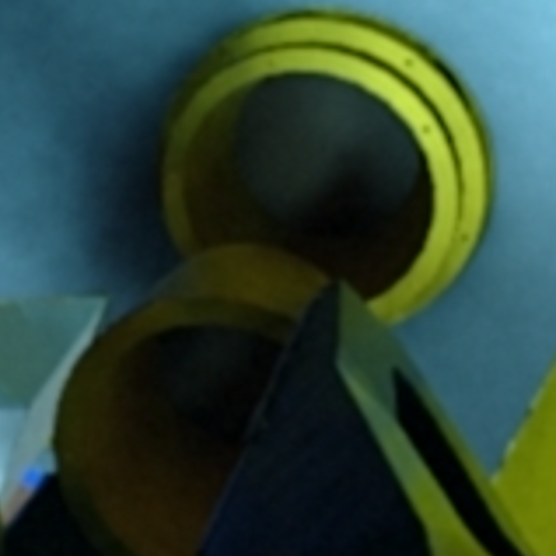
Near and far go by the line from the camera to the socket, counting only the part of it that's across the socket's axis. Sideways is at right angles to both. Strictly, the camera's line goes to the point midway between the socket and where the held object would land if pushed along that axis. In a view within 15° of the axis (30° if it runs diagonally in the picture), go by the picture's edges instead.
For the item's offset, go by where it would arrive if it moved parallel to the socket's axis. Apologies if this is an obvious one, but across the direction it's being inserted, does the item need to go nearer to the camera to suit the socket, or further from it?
nearer
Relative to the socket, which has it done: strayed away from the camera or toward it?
away
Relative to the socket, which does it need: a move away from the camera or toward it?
toward
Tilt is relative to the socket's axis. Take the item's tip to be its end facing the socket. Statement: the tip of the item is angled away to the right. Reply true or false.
false
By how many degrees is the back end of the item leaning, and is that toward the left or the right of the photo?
2°, toward the right.
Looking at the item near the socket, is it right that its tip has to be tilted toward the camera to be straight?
Yes
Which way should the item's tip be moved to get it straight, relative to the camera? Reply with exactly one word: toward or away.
toward
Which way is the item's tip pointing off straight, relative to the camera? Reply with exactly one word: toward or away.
away
